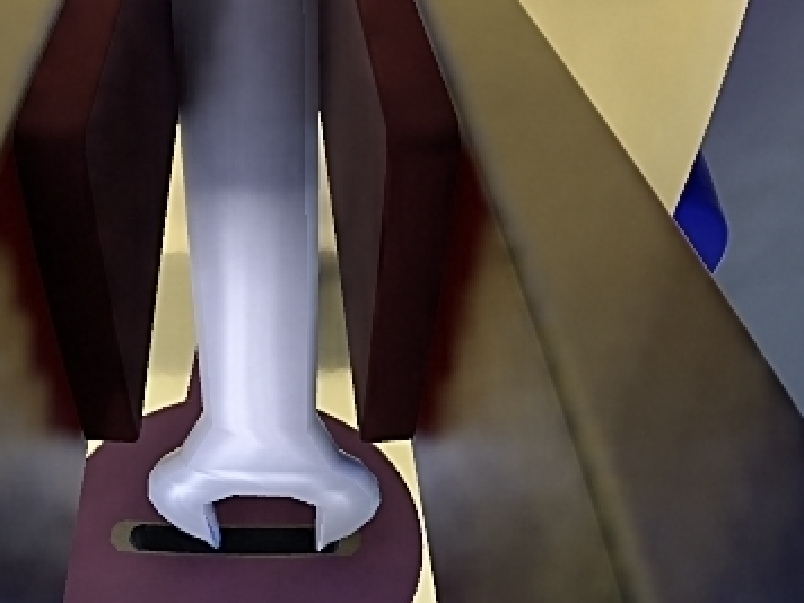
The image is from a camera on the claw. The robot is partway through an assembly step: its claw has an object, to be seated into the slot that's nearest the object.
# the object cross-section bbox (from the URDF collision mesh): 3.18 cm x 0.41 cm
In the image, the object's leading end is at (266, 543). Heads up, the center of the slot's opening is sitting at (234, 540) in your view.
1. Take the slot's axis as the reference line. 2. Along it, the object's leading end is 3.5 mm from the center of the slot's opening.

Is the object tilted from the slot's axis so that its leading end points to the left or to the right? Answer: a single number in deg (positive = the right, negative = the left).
-1
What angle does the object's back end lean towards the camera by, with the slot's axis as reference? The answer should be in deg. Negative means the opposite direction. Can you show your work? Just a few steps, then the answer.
If it were straight, the object would be seen about 19° from end-on
It's seen about 25° from end-on
Its back end leans 25 - 19 = 6° further from the camera, so its leading end points nearer to the camera
Answer: -6
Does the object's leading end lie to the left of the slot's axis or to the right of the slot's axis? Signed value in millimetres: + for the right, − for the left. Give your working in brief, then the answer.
Leading end at (266, 543), slot at (234, 540)
Gap along the axis ≈ 3.5 mm
Pushed straight in, it lands at (266, 550)
Its miss has a component of 31.1 px to the right
Scale that way ≈ 6.53 px/mm
Offset = 31.1 / 6.53 = 4.8 mm
Answer: 4.8
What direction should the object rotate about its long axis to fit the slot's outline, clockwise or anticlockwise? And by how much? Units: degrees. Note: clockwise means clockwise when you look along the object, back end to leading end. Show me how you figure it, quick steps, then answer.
Across its leading end, its midline runs from (211, 540) to (321, 544)
Matched to the slot, that would run from (211, 542) to (321, 542)
So it's rolled about 3° clockwise
Answer: 3° anticlockwise
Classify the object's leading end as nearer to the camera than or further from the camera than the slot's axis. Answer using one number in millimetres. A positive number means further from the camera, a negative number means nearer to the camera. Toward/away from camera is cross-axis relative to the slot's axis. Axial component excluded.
-2.1
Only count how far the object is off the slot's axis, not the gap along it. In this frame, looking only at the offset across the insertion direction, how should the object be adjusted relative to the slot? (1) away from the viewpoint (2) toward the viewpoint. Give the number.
1
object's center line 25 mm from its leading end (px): (264, 467)
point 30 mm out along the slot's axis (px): (224, 469)
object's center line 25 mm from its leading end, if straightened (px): (263, 485)
